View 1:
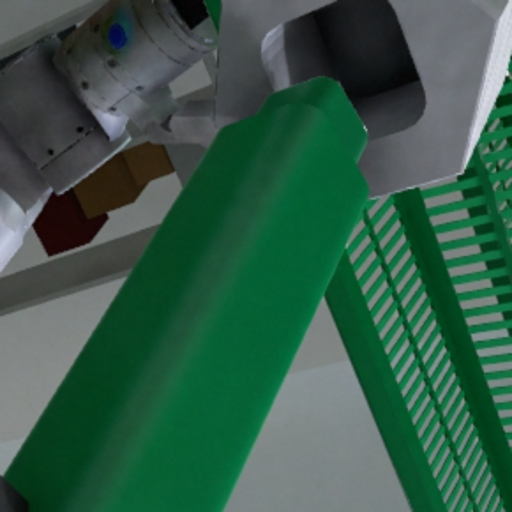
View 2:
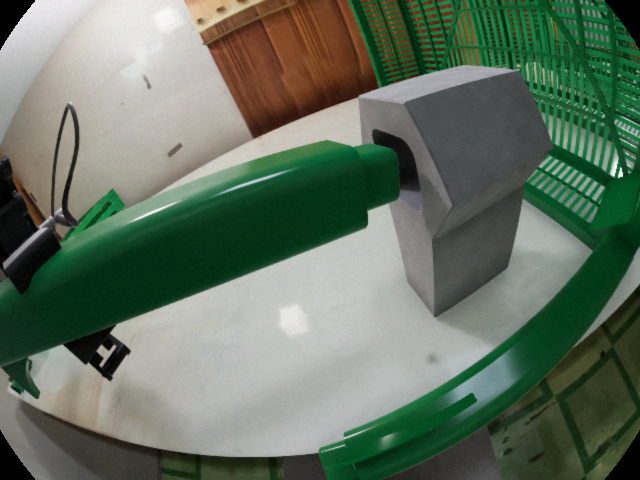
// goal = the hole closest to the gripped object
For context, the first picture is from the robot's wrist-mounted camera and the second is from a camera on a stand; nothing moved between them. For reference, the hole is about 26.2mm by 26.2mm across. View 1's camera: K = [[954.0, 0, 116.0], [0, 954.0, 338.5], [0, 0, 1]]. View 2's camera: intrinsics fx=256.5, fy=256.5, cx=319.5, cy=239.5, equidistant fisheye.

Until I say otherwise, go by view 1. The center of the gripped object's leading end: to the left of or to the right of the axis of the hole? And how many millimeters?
1.9 mm left

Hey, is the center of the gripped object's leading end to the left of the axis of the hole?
yes

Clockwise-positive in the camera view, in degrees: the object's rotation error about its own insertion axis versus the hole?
-2°

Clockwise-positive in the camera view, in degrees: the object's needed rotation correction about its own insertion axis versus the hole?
2°

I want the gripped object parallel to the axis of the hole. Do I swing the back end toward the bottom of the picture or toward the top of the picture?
up

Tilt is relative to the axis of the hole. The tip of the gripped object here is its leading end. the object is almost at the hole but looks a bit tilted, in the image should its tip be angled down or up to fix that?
its tip should be angled down.

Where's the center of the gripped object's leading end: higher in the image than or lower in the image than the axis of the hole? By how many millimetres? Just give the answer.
5.8 mm lower

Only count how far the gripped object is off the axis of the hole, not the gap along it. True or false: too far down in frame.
True
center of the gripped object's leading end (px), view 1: (316, 118)
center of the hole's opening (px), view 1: (341, 77)
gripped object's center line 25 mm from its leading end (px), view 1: (268, 208)
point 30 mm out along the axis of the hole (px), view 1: (290, 139)
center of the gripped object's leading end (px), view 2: (383, 170)
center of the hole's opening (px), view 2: (396, 169)
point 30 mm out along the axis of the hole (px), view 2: (315, 208)
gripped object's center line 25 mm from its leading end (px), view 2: (307, 194)
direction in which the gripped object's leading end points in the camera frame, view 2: [0.90, -0.35, 0.26]
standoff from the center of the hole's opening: 6.7 mm
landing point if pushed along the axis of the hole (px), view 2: (401, 162)
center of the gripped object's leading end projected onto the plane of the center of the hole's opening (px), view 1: (327, 105)

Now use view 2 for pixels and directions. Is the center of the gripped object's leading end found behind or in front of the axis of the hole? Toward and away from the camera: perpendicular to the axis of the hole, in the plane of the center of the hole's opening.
in front

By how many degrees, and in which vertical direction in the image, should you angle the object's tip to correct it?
7° up

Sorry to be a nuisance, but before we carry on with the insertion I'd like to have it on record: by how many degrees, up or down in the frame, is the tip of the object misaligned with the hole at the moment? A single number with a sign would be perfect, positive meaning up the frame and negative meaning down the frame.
-7°
